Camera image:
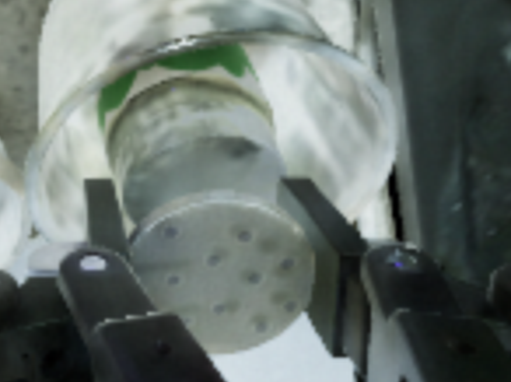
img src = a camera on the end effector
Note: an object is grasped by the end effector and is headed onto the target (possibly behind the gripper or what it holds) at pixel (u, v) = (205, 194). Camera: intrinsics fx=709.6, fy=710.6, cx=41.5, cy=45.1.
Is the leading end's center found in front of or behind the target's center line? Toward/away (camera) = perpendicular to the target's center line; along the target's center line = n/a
in front
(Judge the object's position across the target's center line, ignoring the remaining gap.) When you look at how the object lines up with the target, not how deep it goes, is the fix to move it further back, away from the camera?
Yes
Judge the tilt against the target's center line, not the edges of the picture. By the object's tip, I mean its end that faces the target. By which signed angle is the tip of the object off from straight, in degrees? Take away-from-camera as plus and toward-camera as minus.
+16.2°
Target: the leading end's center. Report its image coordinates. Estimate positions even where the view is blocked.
(212, 267)
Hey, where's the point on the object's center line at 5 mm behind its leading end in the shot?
(217, 284)
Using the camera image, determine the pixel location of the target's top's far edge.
(219, 242)
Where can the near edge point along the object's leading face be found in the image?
(189, 191)
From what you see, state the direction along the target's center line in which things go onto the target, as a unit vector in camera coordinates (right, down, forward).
[-0.06, -0.62, 0.78]
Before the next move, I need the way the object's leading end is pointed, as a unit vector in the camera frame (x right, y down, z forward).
[0.03, -0.39, 0.92]
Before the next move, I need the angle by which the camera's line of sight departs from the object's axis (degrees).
41.4
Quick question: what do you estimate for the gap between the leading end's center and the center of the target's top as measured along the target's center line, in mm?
28.4
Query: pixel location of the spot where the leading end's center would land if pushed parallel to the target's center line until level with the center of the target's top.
(182, 164)
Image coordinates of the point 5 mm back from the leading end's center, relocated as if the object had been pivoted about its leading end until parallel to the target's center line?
(219, 289)
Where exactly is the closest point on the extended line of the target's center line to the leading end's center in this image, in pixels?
(237, 297)
